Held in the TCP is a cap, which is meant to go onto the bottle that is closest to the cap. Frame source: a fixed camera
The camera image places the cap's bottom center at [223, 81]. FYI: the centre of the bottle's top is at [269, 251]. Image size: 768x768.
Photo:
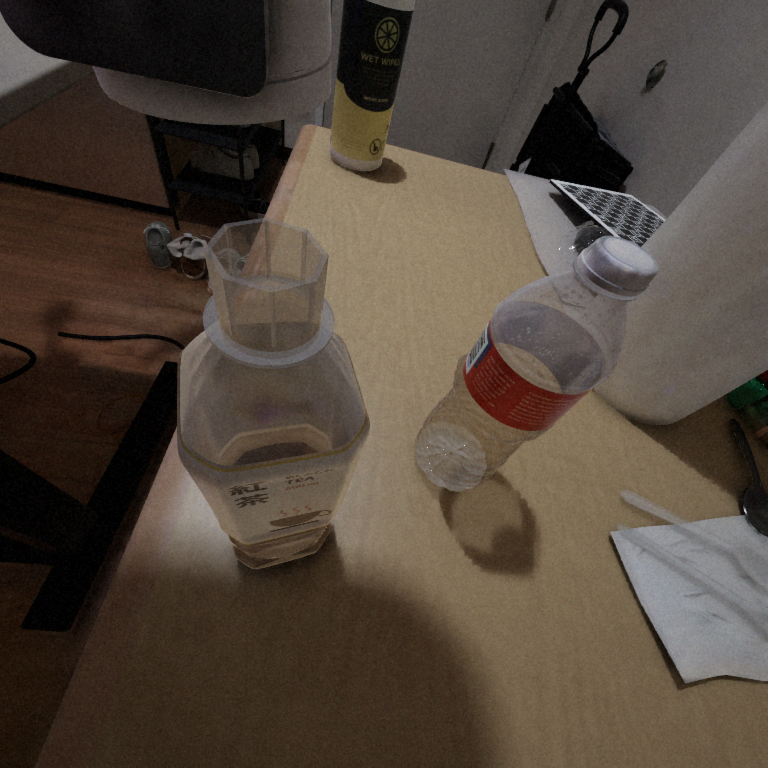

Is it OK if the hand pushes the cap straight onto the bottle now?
No. Swing the cap's tail end 6° to the right, pivoting on its bottom. Shift the cap 5 mm to the right and 2 mm away from the viewer. Then push it straight on.
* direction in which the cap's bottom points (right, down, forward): [-0.11, 0.56, 0.82]
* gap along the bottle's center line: 30 mm
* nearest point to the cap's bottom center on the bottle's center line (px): [261, 82]
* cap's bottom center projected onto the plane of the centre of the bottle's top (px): [242, 256]
